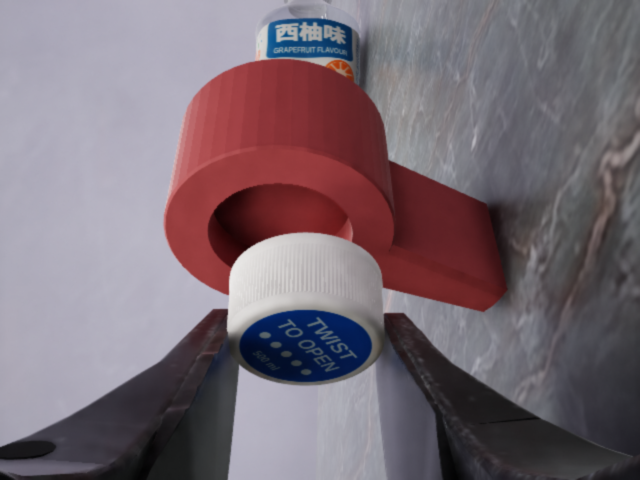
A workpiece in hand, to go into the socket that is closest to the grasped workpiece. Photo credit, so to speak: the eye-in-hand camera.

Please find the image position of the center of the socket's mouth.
(280, 236)
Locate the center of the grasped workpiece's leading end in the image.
(306, 282)
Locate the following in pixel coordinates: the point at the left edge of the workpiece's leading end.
(229, 281)
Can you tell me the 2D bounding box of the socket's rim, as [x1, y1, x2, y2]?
[207, 183, 352, 281]
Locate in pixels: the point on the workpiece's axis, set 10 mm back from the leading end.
(305, 323)
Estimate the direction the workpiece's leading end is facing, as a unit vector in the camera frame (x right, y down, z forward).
[-0.01, -0.75, 0.66]
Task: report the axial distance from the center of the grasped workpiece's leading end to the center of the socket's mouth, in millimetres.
15.4
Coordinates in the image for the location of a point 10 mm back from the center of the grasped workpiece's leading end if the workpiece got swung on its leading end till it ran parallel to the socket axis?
(305, 323)
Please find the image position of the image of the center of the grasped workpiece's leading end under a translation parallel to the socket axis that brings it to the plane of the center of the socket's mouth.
(306, 227)
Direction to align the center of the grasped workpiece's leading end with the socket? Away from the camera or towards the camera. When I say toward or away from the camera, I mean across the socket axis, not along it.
away
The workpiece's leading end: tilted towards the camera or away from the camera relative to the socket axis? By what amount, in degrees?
1 degree towards
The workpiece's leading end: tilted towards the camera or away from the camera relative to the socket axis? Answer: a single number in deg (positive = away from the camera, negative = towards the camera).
-1
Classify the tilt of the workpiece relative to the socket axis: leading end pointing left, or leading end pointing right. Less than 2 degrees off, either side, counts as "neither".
neither
